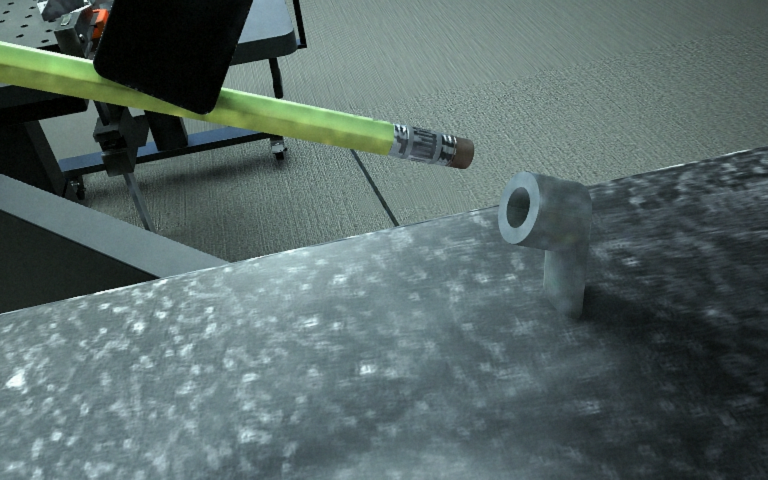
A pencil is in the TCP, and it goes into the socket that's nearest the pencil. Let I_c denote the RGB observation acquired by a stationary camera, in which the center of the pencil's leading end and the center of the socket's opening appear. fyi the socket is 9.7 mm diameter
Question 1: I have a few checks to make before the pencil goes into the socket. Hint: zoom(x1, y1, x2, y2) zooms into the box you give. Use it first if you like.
zoom(330, 70, 590, 330)
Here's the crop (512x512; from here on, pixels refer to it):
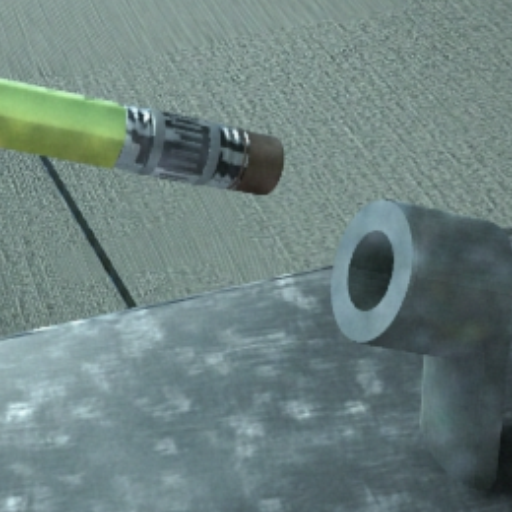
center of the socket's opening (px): (369, 270)
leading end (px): (272, 166)
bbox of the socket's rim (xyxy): [347, 230, 393, 311]
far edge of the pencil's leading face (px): (259, 165)
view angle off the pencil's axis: 64°
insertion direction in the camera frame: [0.92, 0.15, 0.37]

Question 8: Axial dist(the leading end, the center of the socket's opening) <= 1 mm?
no
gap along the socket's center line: 15.5 mm
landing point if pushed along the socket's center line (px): (386, 191)

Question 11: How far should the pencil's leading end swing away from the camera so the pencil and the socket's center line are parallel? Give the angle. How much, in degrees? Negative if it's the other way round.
1

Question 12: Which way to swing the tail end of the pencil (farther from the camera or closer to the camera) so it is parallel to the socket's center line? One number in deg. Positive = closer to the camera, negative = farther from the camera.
1

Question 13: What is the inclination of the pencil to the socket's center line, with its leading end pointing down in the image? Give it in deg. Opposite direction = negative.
-1
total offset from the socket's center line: 9.5 mm
